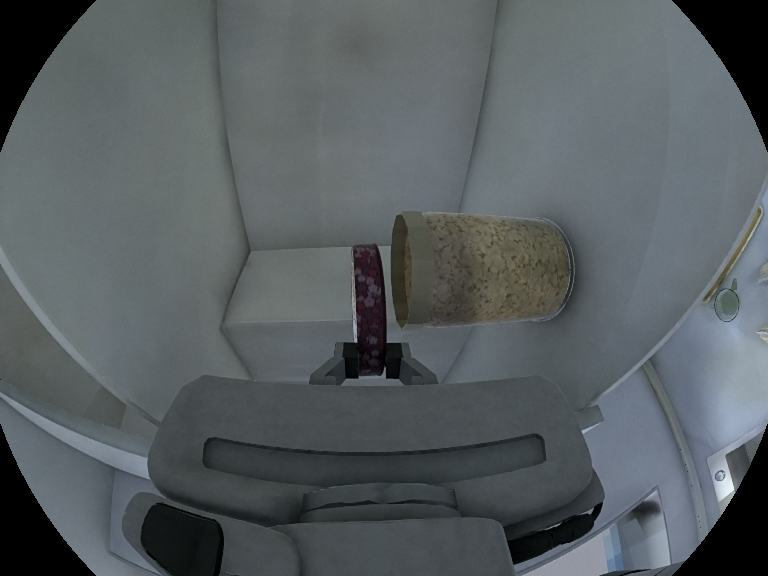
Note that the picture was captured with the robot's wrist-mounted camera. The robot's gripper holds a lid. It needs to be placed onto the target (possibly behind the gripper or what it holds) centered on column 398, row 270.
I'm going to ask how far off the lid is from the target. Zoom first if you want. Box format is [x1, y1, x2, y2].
[220, 170, 540, 490]
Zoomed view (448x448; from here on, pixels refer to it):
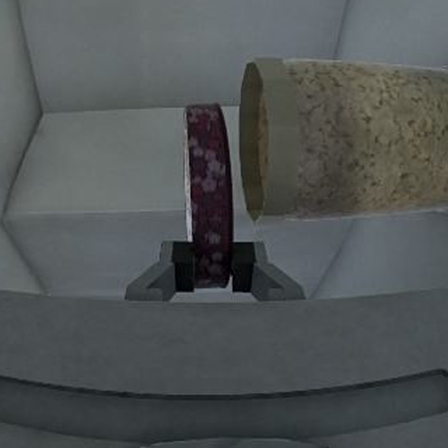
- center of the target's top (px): (250, 141)
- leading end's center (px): (219, 195)
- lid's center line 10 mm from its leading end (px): (201, 196)
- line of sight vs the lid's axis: 84°
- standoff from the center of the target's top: 18.2 mm
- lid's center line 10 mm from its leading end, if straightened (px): (201, 195)
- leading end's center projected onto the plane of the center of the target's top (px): (251, 194)
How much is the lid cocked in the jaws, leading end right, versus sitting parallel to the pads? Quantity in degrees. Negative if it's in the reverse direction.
85
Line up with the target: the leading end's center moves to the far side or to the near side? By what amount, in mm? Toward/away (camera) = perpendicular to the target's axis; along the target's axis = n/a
Can't tell exactly from this view: probably between 11.0 mm to the near side and 7.0 mm to the far side. A closer look or another angle would help.
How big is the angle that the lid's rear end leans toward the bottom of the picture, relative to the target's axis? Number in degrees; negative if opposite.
0
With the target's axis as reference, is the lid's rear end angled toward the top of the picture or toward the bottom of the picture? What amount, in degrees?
0°
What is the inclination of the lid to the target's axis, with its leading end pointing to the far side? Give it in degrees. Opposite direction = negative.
1
